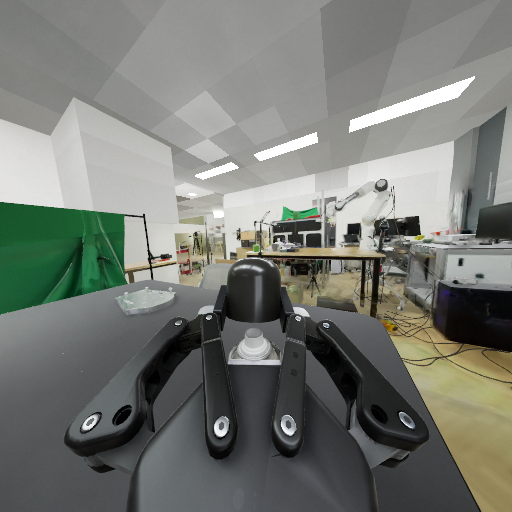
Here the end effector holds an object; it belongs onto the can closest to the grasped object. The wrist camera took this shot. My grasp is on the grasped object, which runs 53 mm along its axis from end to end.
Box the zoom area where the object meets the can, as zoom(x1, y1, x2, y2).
zoom(190, 230, 310, 350)
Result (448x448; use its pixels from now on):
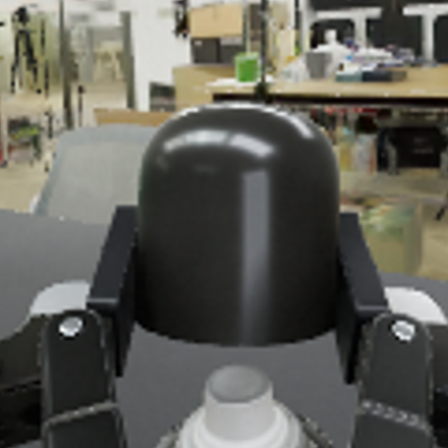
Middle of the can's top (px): [237, 382]
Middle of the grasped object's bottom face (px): [235, 312]
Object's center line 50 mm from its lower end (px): [241, 117]
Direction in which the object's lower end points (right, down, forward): [-0.03, 0.99, -0.11]
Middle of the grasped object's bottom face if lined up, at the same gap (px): [234, 321]
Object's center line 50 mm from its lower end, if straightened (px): [225, 119]
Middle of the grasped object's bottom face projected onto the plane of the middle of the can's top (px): [238, 370]
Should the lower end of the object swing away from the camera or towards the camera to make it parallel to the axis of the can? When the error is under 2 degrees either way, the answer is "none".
Away
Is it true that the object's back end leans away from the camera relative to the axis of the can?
Yes
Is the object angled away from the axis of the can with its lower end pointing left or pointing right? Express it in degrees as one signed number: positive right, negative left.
-5
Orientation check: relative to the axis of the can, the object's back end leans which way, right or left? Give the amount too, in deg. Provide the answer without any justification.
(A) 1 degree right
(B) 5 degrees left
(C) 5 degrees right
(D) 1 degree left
C
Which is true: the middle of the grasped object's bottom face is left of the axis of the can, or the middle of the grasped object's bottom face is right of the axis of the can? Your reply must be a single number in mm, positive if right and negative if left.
+1
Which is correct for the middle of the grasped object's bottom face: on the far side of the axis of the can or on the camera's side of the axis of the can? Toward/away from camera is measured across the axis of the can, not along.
Far side
